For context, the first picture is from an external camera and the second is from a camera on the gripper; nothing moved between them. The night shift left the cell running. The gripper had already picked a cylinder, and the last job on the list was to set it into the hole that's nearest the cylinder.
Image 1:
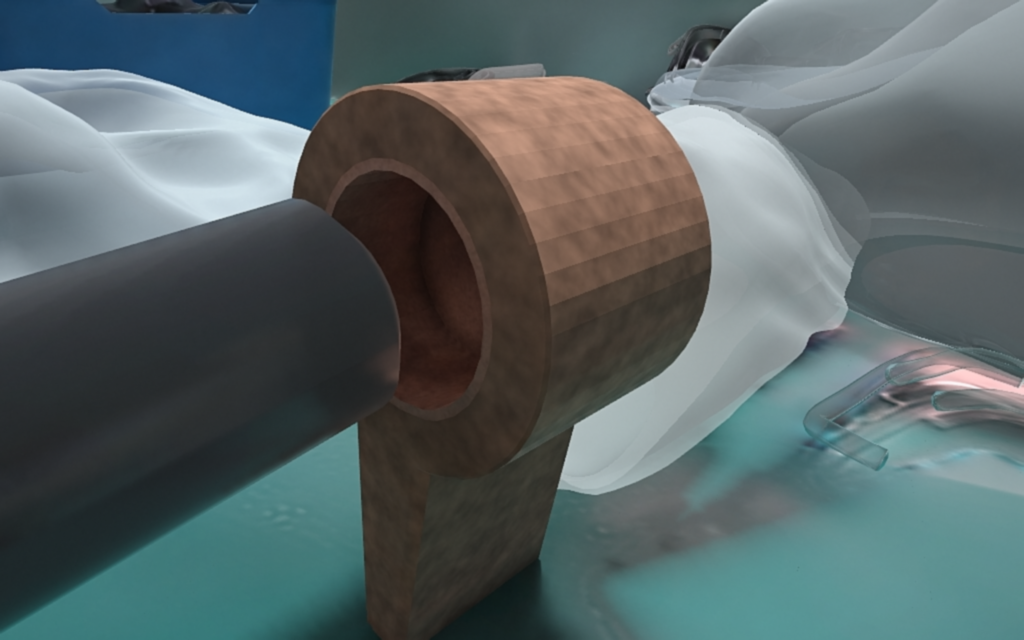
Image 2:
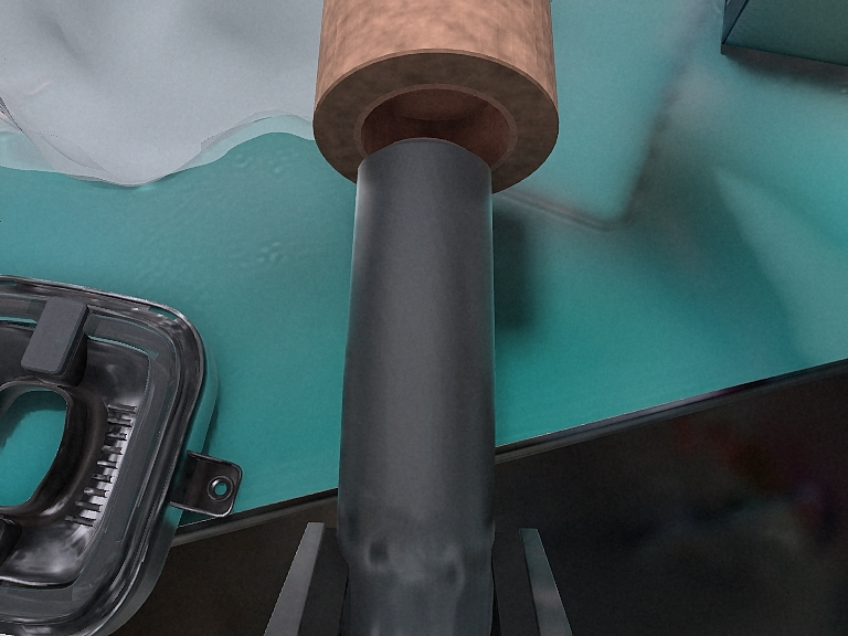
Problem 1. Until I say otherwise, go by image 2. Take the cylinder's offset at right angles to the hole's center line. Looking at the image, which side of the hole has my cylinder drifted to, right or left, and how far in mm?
Left, 2.9 mm
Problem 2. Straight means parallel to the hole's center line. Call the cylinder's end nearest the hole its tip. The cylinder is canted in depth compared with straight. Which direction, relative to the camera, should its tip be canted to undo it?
Away from the camera
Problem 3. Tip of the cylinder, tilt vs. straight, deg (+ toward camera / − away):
8°
